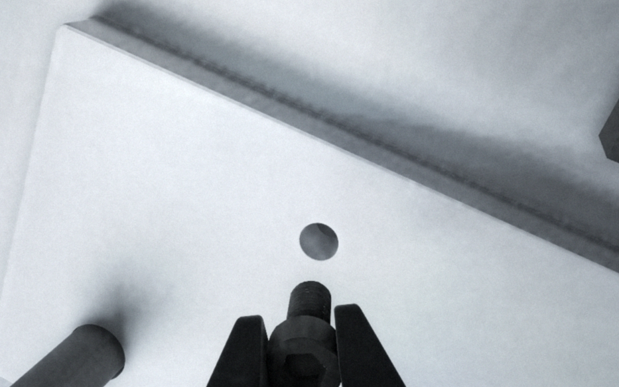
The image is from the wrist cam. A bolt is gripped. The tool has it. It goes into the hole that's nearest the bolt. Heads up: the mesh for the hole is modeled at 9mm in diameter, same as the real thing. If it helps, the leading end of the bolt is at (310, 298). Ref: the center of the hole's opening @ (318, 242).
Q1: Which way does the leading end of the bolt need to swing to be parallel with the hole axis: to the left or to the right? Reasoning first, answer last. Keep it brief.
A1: Leading end at (310, 298)
20 mm back along its center line: (305, 347)
If it were straight, that would be at (279, 350)
The difference has a component of 25.4 px to the right
At about 5.63 px/mm, that's 25.4 / 5.63 = 4.5 mm
Its rear end leans asin(4.5 / 20) = 13° that way, so its leading end points to the left
Answer: Right

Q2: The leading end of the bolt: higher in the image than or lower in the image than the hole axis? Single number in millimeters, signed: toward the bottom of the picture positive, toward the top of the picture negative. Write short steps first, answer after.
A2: Leading end at (310, 298), hole at (318, 242)
Gap along the axis ≈ 22.4 mm
Pushed straight in, it lands at (337, 254)
Its miss has a component of 10.1 px toward the bottom of the picture
Scale that way ≈ 4.06 px/mm
Offset = 10.1 / 4.06 = 2.5 mm
Answer: +2.5

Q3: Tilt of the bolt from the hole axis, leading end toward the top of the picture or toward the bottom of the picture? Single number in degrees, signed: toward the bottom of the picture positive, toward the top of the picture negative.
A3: +3

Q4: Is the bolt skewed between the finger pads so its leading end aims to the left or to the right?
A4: Right
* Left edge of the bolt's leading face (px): (289, 297)
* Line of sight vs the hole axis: 27°
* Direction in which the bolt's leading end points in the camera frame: [0.06, -0.27, 0.96]
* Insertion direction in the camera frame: [0.29, -0.31, 0.91]
